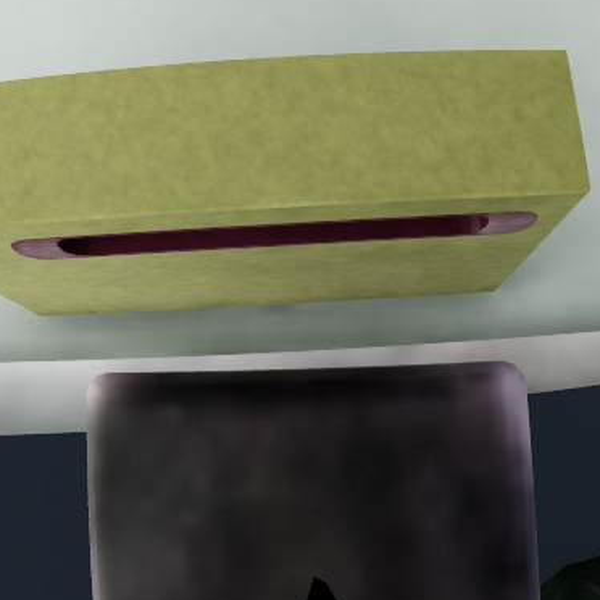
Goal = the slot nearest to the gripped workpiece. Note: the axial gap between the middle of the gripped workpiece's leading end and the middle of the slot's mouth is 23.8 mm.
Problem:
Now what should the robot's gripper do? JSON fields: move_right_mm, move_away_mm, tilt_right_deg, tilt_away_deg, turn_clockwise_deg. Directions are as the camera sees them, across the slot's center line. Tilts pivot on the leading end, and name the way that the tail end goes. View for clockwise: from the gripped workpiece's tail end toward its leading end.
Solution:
{"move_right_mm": -4.9, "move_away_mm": 0.1, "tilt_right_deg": 1, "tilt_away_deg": 0, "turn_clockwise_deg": -2}
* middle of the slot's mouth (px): (270, 235)
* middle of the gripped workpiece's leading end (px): (304, 368)
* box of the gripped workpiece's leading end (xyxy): [87, 356, 521, 375]
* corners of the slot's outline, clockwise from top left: (49, 239), (493, 214), (481, 233), (69, 256)
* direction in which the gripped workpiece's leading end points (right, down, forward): [-0.05, -0.97, 0.25]
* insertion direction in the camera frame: [-0.07, -0.97, 0.25]
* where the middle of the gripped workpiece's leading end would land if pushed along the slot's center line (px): (297, 234)
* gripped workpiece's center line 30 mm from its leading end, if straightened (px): (316, 544)
